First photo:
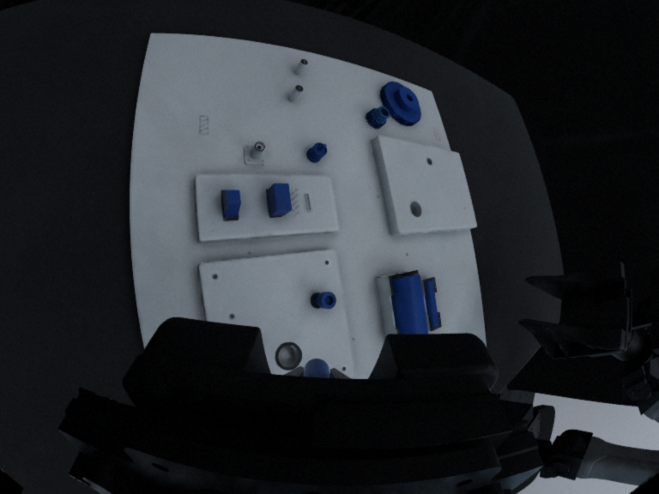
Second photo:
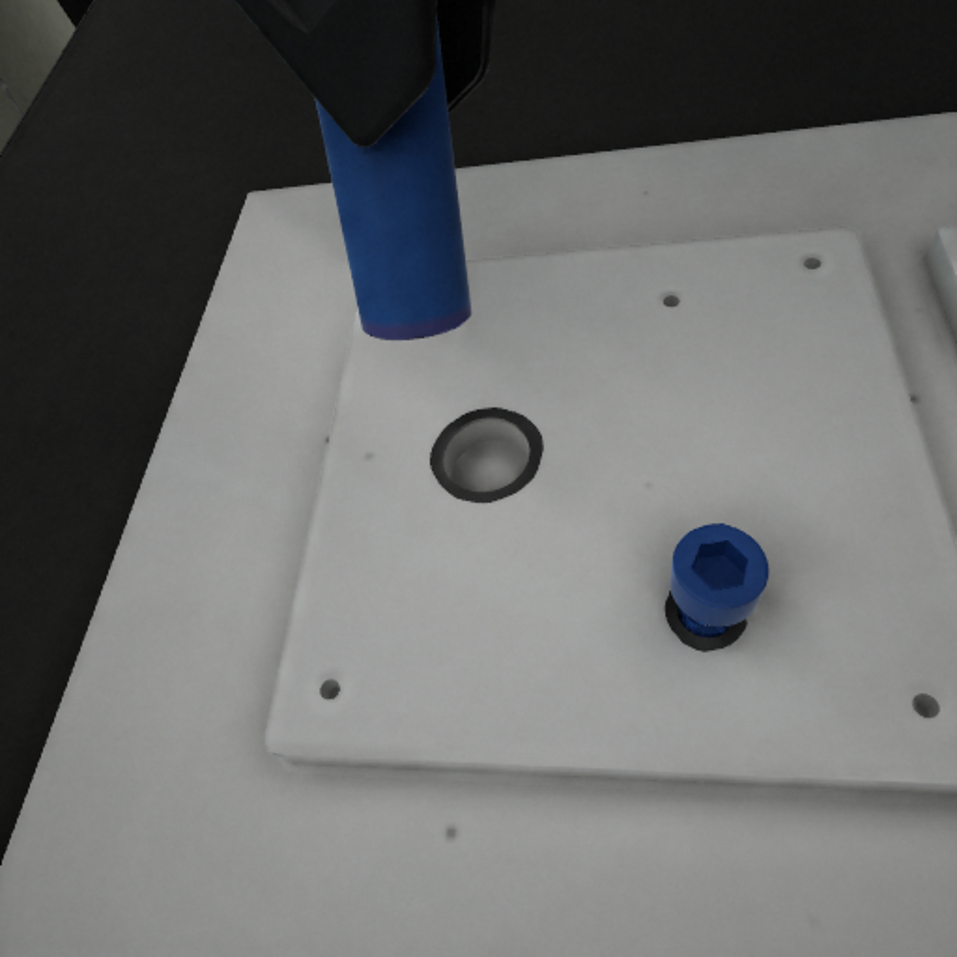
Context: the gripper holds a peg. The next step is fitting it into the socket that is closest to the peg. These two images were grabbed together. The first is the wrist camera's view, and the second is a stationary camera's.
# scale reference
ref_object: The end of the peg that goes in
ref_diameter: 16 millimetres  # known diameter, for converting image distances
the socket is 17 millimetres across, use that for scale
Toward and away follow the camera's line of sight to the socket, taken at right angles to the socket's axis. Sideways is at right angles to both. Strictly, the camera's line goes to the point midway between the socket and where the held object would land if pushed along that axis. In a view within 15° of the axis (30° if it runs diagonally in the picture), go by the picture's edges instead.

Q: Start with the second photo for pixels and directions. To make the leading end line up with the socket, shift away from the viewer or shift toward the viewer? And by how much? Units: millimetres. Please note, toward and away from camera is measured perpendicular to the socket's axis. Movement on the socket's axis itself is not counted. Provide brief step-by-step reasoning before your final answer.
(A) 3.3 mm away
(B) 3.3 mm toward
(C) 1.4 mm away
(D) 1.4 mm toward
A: The second photo: leading end at [417, 322], socket at [485, 453]
The first photo: leading end at [316, 370], socket at [288, 356]
Let g be the gap along the axis, d the offset away from the second photo's camera, and s the offset to the right in the second photo
s ≈ -4.1 mm
In the second photo it looks 21.0 mm out along the axis: 0.57 g + 0.82 d + 0.02 s = 21.0
In the first photo it looks 19.8 mm out along the axis: 0.41 g - 0.52 d - 0.75 s = 19.8
Solving: g = 39.0 mm, d = -1.4 mm
Answer: C

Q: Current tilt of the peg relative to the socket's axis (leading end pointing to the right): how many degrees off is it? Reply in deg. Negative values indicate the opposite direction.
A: -9

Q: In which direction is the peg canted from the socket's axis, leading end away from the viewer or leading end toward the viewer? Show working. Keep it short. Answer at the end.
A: If it were straight, the peg would be seen about 46° from end-on
It's seen about 73° from end-on
Its rear end leans 73 - 46 = 27° away from the viewer, so its leading end points toward the viewer
Answer: toward

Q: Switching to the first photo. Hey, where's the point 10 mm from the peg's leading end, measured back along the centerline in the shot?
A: [316, 374]

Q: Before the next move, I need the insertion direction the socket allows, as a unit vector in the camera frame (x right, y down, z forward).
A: [-0.50, 0.17, 0.85]

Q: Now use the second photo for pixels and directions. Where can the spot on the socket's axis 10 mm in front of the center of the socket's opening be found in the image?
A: [476, 423]

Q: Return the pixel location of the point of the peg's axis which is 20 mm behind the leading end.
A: [393, 173]

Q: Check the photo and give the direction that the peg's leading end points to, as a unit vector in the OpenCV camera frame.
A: [0.11, 0.86, 0.50]

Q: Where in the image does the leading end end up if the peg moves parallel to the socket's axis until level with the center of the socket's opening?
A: [467, 465]

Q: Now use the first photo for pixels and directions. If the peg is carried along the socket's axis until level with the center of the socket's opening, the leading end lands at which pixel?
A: [292, 359]
